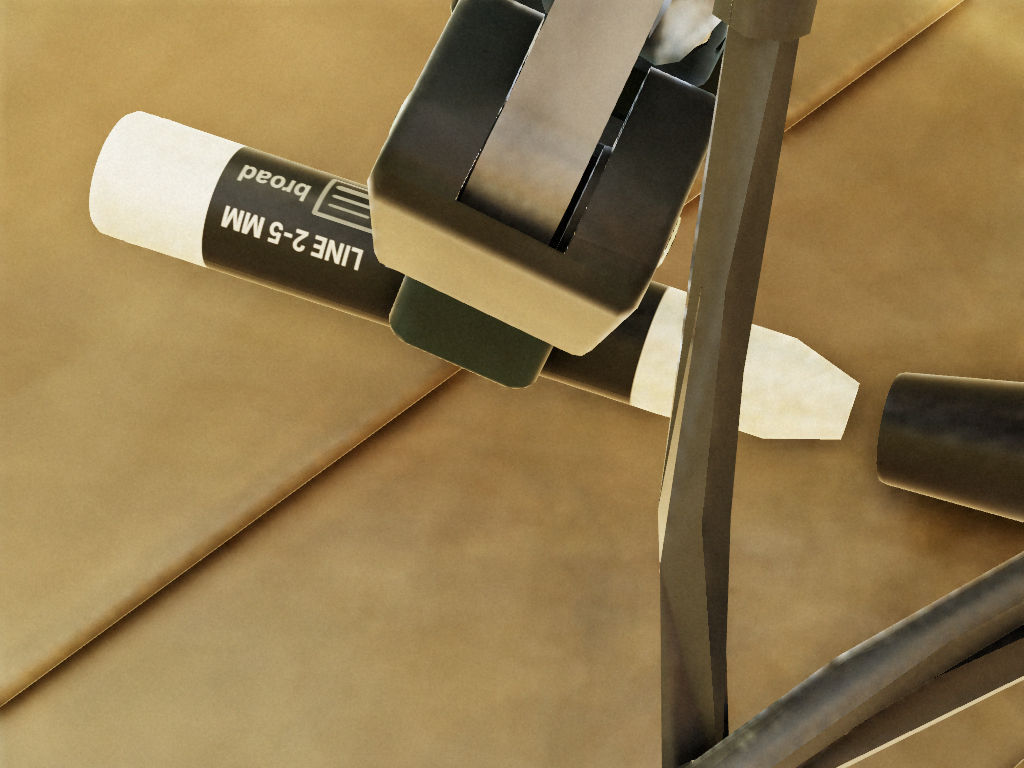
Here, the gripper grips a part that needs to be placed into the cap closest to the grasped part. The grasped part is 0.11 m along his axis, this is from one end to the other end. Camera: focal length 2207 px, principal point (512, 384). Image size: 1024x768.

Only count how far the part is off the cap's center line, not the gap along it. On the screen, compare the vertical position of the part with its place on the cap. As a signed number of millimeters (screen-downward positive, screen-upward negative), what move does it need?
+1.2 mm

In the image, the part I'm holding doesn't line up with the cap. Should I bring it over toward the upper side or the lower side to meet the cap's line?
lower

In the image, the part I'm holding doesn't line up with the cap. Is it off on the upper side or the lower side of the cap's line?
upper

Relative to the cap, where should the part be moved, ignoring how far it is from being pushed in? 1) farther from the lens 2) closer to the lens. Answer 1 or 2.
1

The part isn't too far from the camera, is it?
No, it isn't.

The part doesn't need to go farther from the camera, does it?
Yes, it does.

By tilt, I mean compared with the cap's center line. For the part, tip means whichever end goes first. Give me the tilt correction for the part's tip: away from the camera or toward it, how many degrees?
Toward the camera, 11.2°

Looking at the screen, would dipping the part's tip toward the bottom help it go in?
No
